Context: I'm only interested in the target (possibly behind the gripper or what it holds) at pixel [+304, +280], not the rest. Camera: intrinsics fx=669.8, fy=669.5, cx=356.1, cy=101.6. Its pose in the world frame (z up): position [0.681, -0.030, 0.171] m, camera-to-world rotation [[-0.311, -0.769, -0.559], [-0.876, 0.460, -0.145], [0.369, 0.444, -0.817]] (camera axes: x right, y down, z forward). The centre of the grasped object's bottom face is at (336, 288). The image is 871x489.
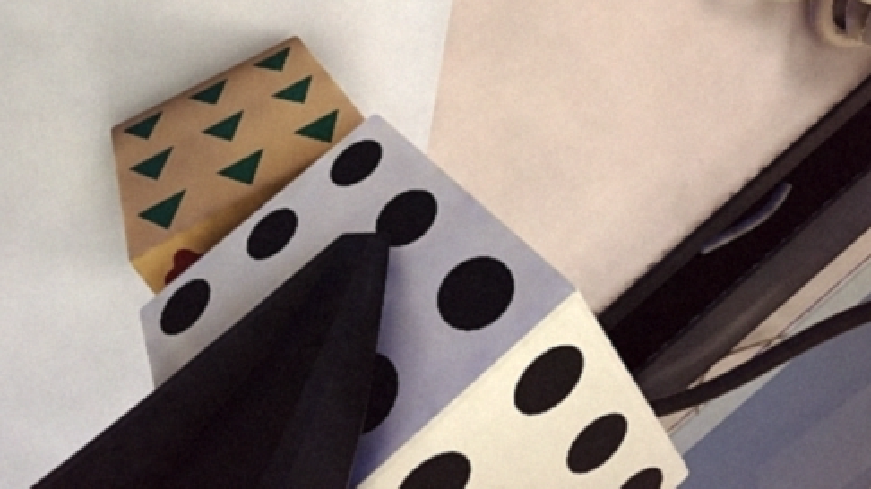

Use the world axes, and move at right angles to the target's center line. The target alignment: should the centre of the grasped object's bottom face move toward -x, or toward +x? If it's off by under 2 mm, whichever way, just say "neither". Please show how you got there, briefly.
Move to the right ≈ -5.5 mm, along [-0.04, -1.00, 0.00]
Move further from the camera ≈ 7.3 mm, along [-1.00, 0.04, 0.00]
x: -5.5 × -0.04 + 7.3 × -1.0 = -7.1 mm
Answer: -x
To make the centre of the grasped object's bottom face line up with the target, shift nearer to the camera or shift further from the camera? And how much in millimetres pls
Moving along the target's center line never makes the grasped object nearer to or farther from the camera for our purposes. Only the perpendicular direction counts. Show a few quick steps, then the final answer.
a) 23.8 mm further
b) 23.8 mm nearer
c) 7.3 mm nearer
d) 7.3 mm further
Leading end at (336, 288), target at (304, 280)
Gap along the axis ≈ 13.6 mm
Pushed straight on, it lands at (315, 247)
Its miss has a component of 23.2 px nearer to the camera
Scale that way ≈ 3.17 px/mm
Offset = 23.2 / 3.17 = 7.3 mm
Answer: d
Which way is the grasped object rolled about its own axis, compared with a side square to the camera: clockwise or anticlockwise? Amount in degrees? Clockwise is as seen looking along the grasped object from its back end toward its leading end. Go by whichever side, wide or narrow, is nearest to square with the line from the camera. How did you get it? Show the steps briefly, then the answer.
Across its leading end, its midline runs from (229, 380) to (440, 199)
Square to the camera, that would run from (217, 369) to (447, 212)
So it's rolled about 9° anticlockwise
Answer: 9° anticlockwise
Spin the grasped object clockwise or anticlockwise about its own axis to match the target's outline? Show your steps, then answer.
Across its leading end, its midline runs from (229, 380) to (440, 199)
Matched to the target, that would run from (214, 365) to (449, 217)
So it's rolled about 12° anticlockwise
Answer: Clockwise
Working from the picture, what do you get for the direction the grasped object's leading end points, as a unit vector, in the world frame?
[-0.07, 0.06, -1.00]
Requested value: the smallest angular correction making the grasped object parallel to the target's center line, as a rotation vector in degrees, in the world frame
[-4, -4, 0]
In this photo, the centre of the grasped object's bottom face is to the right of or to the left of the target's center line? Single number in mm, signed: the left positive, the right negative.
-5.5
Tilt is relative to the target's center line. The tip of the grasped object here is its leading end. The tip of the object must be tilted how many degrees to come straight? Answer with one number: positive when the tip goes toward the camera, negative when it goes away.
+4°
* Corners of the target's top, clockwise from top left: (126, 262), (376, 129), (441, 293), (243, 409)
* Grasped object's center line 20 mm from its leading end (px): (377, 352)
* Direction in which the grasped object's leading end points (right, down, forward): [-0.40, -0.36, 0.84]
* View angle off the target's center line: 46°
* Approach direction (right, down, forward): [-0.37, -0.44, 0.82]
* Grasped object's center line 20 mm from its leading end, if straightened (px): (373, 360)
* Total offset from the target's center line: 9.1 mm
